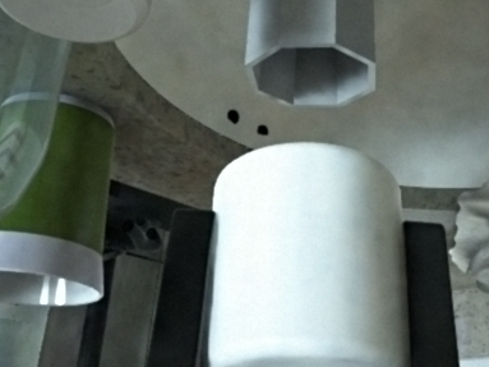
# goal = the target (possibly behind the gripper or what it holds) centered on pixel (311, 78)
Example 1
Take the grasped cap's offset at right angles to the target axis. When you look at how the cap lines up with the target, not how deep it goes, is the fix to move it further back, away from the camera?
Yes

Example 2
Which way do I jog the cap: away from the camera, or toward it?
away

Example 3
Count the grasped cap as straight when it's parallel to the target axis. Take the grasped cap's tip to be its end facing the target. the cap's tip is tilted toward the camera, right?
no

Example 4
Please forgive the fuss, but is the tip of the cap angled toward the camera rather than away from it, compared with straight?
No

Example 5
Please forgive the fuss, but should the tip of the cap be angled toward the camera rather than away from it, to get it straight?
Yes
